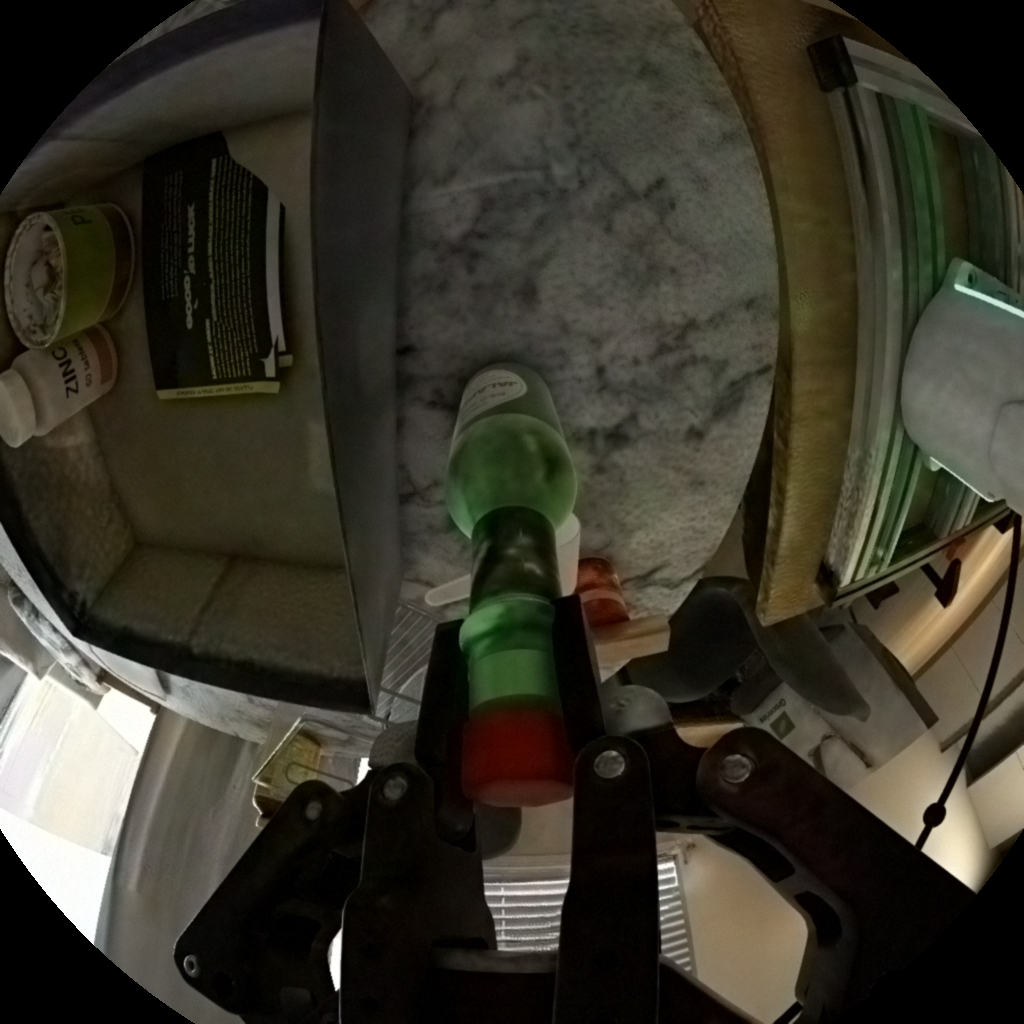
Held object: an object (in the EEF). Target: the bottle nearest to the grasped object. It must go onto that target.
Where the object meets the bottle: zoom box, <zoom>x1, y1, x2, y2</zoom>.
<zoom>410, 650, 590, 830</zoom>
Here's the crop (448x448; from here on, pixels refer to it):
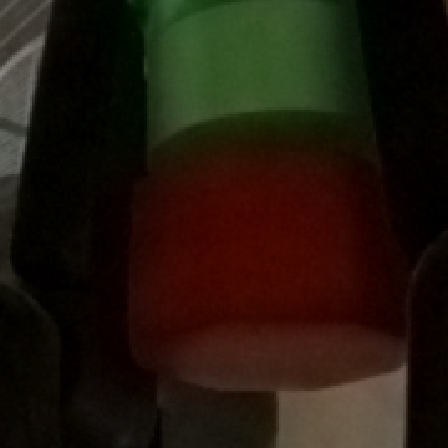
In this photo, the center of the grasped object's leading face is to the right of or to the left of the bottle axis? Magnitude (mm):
0.5 mm left
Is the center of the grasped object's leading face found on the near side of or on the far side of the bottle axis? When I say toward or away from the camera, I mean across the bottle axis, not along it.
far side
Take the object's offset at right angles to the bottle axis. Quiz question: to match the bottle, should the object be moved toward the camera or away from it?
Toward it
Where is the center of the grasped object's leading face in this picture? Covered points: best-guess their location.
(273, 212)
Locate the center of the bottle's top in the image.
(277, 170)
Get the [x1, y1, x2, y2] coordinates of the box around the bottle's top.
[146, 110, 407, 219]
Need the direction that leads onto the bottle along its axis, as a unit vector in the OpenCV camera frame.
[-0.03, -0.58, 0.81]
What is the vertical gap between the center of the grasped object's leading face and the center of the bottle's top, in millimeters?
3.2
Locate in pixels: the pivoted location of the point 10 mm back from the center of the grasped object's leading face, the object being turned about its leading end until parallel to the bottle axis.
(278, 321)
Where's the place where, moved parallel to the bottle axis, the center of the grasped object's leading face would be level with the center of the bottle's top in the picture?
(272, 178)
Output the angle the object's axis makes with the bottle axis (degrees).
1
